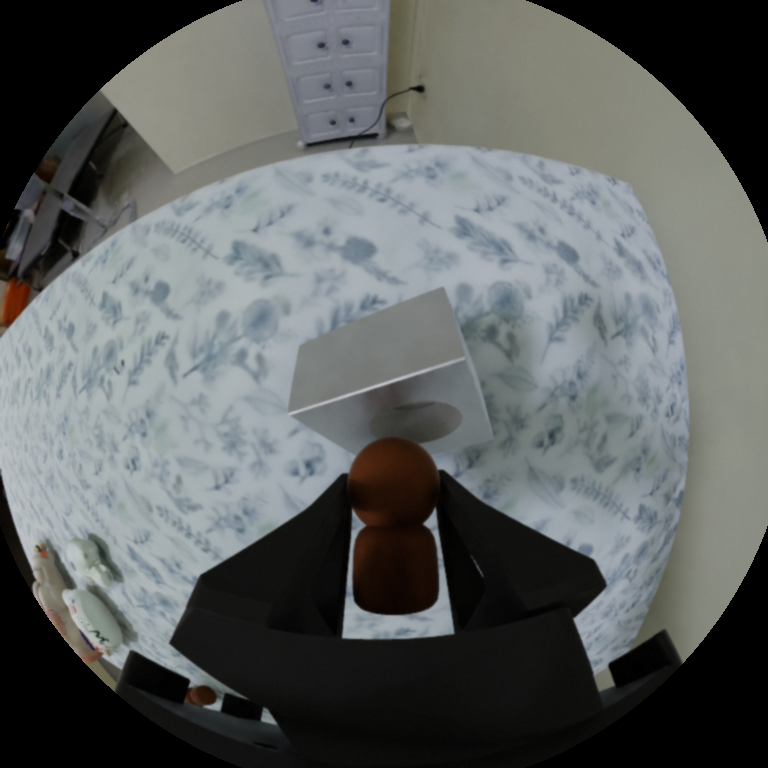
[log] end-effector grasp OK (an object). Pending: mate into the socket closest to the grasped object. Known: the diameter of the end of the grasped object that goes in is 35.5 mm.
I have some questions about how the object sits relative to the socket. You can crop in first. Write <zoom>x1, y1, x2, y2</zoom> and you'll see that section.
<zoom>240, 380, 540, 680</zoom>
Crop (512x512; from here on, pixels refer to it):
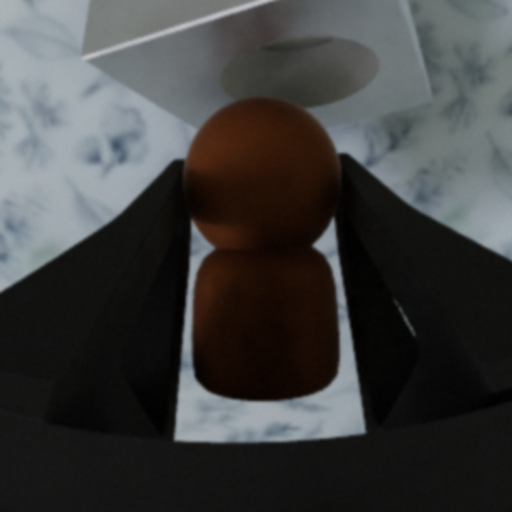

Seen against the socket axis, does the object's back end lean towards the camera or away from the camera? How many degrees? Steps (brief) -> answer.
If it were straight, the object would be seen about 66° from end-on
It's seen about 74° from end-on
Its back end leans 74 - 66 = 8° away from the camera, so its leading end points towards the camera
So: away, 8°

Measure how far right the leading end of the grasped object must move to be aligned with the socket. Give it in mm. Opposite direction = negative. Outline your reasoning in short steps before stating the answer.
Leading end at (259, 98), socket at (300, 78)
Gap along the axis ≈ 1.3 mm
Pushed straight in, it lands at (259, 93)
Its miss has a component of 41.9 px left
Scale that way ≈ 4.3 px/mm
Offset = 41.9 / 4.3 = 9.7 mm
So: 9.7

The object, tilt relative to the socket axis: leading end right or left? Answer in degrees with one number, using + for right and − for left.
2

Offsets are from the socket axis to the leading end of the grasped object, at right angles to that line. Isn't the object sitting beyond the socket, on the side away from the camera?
Yes

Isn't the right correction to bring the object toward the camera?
Yes
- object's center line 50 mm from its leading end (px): (265, 312)
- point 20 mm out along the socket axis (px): (309, 162)
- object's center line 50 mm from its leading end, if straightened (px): (272, 315)
